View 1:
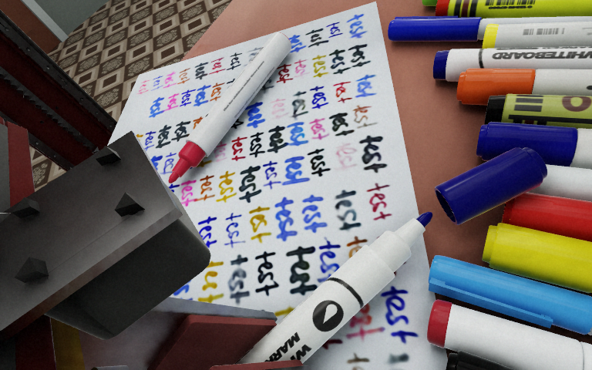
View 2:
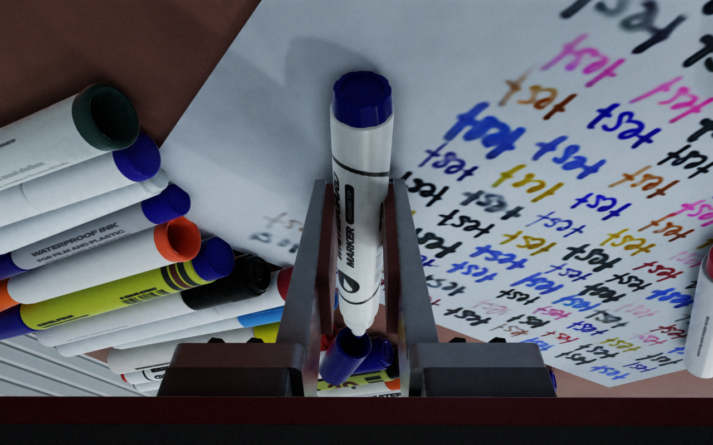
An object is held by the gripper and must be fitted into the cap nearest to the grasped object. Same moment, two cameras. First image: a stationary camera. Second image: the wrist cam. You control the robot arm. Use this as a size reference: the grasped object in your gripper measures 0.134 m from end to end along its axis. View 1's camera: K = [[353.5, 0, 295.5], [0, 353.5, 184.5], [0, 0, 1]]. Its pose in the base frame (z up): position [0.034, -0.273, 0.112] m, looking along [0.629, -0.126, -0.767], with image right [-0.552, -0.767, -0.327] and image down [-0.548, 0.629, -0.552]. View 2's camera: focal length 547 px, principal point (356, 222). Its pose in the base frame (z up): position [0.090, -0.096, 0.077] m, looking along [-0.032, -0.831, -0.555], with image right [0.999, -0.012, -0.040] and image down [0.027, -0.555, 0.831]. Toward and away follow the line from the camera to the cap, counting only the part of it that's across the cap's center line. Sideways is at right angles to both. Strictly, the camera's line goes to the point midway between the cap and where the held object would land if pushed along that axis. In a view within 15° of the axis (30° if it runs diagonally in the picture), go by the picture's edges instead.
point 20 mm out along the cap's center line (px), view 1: (396, 229)
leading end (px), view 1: (432, 212)
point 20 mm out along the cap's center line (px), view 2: (369, 321)
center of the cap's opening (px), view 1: (445, 206)
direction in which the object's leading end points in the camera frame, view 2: [0.00, 0.62, 0.79]
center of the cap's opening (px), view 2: (354, 341)
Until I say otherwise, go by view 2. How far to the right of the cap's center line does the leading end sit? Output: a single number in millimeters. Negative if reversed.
0.1
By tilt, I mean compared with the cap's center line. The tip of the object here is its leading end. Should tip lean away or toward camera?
toward
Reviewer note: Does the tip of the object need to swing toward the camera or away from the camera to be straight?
The tip needs to swing 10° toward the camera.
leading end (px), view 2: (358, 336)
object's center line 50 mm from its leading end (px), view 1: (334, 302)
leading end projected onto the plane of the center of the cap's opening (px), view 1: (445, 205)
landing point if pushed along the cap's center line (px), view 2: (354, 341)
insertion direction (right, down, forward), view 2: [-0.32, 0.59, 0.74]
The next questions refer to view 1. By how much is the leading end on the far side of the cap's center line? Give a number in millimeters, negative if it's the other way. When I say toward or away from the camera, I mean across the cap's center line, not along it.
0.1
